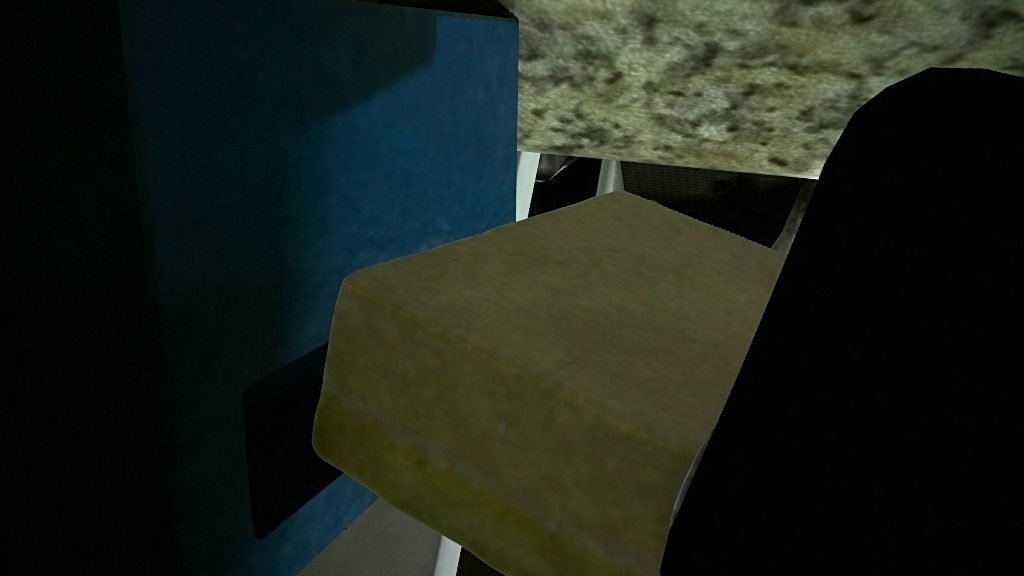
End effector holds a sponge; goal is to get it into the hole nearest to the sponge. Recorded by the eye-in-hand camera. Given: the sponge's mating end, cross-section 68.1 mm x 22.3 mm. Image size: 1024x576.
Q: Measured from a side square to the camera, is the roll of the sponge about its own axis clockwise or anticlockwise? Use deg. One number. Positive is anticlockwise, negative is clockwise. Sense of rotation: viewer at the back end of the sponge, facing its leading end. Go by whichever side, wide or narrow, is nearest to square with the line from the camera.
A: +26

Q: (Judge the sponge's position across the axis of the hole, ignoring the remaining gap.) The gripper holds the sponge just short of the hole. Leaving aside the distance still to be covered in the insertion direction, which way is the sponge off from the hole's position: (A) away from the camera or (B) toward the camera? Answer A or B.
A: B

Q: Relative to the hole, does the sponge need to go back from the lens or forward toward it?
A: Back from the lens, 26 mm.

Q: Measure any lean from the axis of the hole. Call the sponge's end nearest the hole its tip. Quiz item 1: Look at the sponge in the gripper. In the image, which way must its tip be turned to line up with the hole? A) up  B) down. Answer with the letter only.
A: B

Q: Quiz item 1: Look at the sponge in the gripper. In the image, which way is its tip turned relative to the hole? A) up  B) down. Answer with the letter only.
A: A

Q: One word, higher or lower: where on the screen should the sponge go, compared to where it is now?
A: lower

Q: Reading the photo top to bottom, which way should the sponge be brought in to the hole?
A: Toward the bottom

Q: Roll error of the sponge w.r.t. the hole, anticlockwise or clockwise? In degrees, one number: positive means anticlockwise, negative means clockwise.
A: +1

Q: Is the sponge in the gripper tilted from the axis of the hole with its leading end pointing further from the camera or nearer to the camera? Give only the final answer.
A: Further
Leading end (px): [488, 291]
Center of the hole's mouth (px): [375, 382]
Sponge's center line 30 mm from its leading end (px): [691, 392]
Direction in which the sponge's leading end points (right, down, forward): [-0.83, -0.40, 0.40]
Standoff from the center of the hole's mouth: 28 mm
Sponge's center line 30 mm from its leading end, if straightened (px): [715, 318]
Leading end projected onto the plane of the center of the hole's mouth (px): [309, 270]
